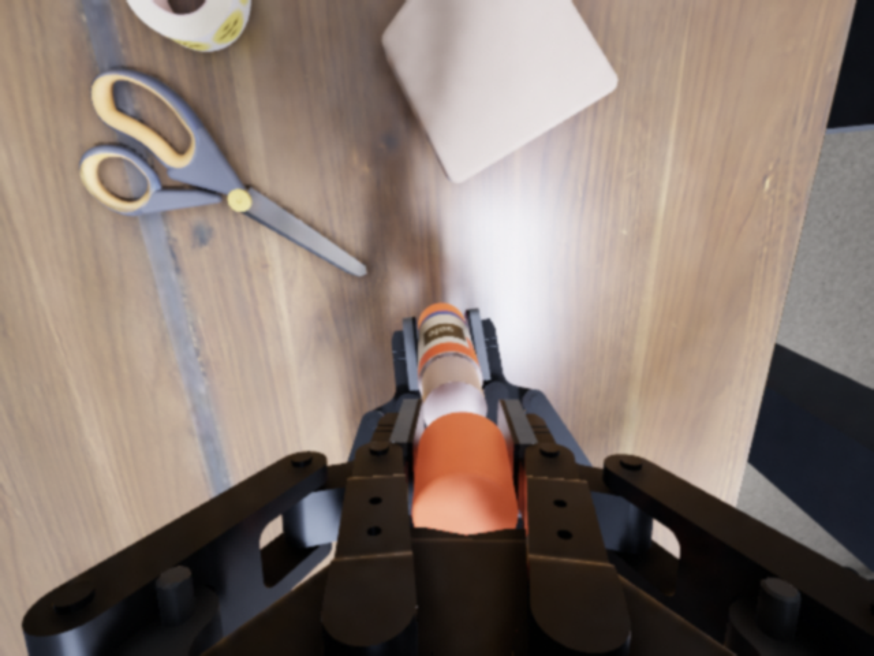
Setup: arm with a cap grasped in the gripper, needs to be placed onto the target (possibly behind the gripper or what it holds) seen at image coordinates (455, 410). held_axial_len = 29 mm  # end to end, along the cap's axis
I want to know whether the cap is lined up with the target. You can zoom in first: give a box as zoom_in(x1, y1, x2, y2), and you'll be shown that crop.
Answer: zoom_in(380, 320, 610, 550)
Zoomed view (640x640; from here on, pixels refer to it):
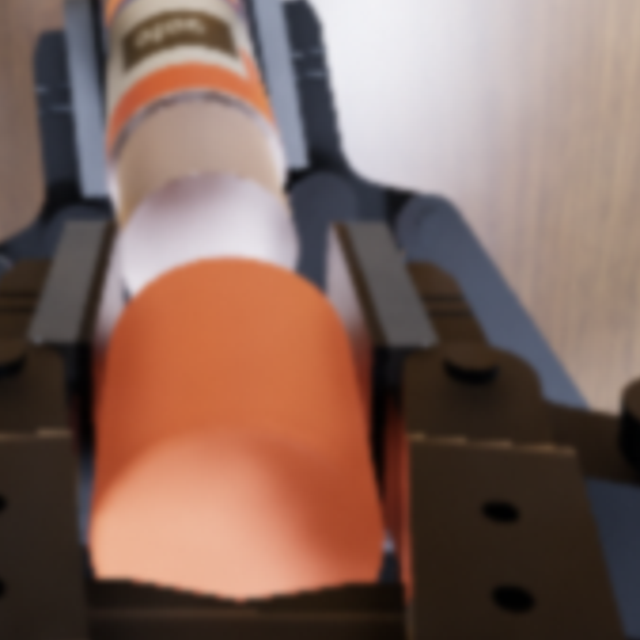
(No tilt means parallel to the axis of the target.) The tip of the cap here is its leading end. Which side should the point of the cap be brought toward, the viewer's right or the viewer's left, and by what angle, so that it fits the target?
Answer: The viewer's left, 4°
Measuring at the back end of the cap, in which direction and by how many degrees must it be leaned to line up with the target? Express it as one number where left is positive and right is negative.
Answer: -4°
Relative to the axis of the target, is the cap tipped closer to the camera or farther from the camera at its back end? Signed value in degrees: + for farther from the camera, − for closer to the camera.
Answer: -1
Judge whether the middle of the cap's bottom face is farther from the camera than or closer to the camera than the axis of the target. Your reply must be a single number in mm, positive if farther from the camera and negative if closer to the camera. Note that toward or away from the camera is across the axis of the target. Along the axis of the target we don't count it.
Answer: -2
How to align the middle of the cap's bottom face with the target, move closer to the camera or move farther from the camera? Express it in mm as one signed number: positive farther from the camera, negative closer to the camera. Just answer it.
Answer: 2
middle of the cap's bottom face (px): (228, 363)
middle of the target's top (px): (209, 254)
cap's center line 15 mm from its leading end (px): (232, 451)
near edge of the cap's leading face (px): (212, 256)
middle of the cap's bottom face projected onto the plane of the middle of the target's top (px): (208, 239)
